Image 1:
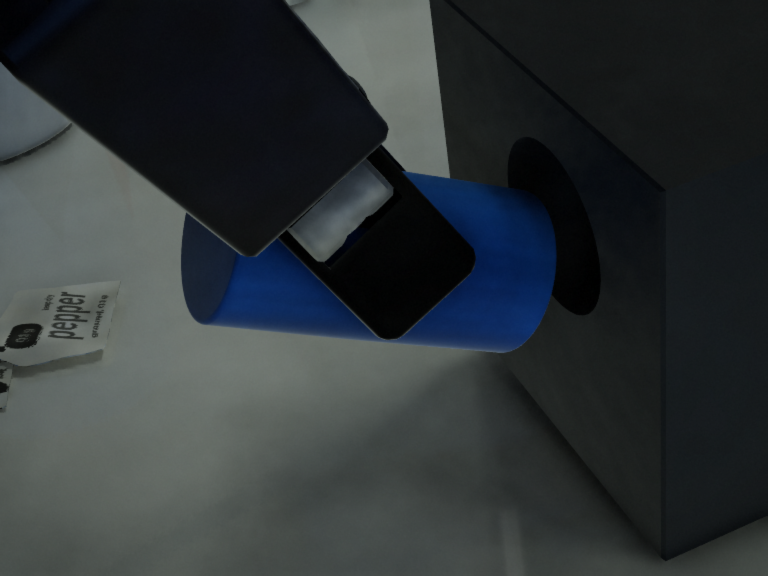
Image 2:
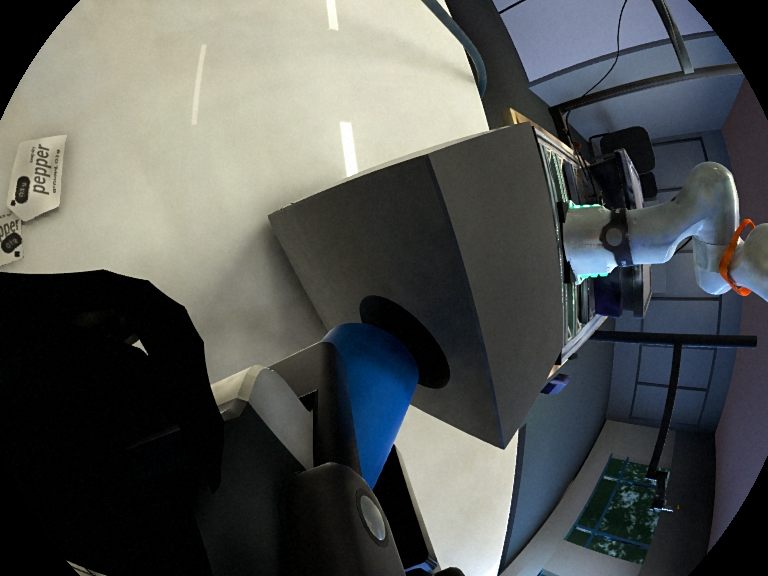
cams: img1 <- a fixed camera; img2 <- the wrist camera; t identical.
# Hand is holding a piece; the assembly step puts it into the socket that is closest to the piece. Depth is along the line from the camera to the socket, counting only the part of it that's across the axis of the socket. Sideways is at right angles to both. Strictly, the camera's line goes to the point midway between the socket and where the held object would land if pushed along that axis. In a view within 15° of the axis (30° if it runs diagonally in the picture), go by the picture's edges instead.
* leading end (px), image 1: [512, 271]
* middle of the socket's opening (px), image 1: [551, 227]
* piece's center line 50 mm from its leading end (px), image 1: [266, 239]
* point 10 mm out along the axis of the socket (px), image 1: [504, 244]
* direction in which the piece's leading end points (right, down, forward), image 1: [0.89, 0.10, 0.44]
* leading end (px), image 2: [369, 363]
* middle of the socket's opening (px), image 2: [401, 345]
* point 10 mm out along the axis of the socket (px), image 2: [377, 366]
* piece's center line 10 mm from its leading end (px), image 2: [355, 386]
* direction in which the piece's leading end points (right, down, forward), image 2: [0.35, -0.45, 0.82]
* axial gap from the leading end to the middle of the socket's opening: 9.7 mm
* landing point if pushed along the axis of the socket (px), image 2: [391, 344]
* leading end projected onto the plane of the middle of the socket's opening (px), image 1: [557, 254]
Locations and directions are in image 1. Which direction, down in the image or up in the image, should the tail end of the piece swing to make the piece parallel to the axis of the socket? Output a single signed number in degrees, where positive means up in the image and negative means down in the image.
-24
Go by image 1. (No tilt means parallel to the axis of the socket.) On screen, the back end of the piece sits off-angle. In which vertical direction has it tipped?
Up
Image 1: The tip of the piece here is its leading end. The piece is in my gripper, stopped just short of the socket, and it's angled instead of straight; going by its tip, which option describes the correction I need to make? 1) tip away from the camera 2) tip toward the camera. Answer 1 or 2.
2
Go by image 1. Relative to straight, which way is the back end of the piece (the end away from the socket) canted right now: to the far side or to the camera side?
Camera side
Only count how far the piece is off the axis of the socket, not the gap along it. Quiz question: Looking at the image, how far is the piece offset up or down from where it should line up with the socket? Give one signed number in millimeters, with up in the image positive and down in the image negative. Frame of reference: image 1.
-5.2 mm
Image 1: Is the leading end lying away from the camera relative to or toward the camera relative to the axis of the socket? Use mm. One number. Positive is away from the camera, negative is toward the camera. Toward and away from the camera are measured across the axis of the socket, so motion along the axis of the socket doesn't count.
+2.4
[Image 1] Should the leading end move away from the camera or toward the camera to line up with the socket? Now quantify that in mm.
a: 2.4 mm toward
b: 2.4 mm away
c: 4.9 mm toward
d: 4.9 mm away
a
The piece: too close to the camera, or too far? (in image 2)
Too far
